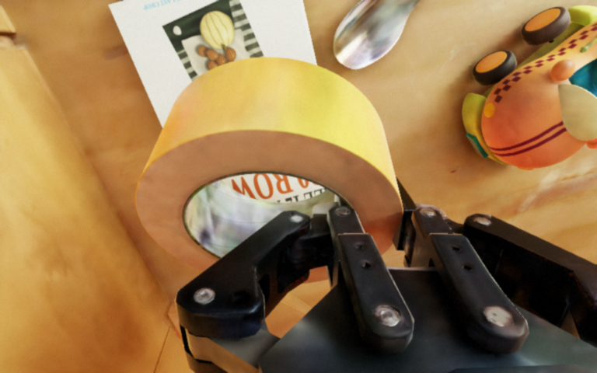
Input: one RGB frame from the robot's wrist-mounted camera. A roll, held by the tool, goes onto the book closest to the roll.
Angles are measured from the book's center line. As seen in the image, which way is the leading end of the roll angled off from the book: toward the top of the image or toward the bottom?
top

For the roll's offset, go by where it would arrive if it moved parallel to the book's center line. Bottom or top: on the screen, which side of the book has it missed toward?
bottom

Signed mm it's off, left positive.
-16 mm

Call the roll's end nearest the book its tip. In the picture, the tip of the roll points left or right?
right

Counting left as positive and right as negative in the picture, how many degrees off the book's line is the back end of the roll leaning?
6°
